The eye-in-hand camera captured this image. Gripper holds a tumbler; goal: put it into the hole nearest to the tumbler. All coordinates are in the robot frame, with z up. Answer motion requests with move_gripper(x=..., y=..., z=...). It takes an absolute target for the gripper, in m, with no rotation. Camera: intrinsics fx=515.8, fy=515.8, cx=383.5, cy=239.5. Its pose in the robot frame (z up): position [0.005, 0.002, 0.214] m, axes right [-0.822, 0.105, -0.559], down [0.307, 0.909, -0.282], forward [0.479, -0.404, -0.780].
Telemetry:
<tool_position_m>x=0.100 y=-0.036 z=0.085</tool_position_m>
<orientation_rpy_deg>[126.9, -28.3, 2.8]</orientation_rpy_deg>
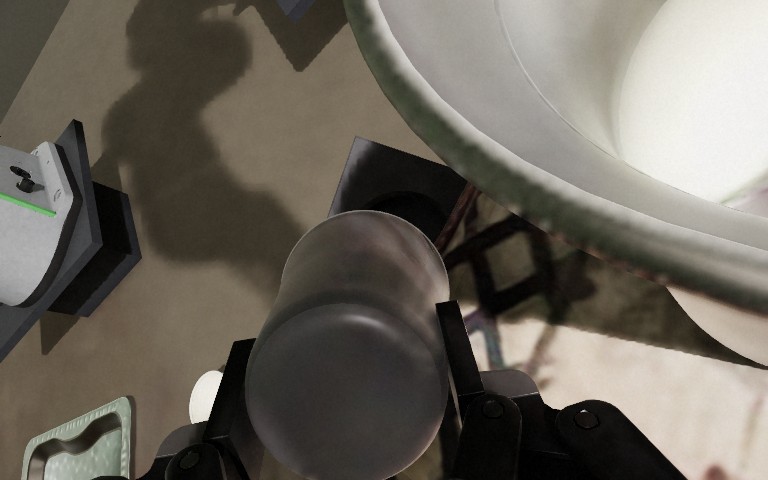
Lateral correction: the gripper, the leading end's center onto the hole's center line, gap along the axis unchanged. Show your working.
Now at x=0.100 y=-0.036 z=0.085
Move by x=-0.020 y=-0.018 z=-0.003
x: 0.100 - 0.020 = 0.080
y: -0.036 - 0.018 = -0.054
z: 0.085 - 0.003 = 0.082
So: move_gripper(x=0.080, y=-0.054, z=0.082)
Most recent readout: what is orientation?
[126.9, -28.3, 2.8]
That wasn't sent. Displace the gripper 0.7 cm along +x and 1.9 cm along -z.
move_gripper(x=0.107, y=-0.036, z=0.066)
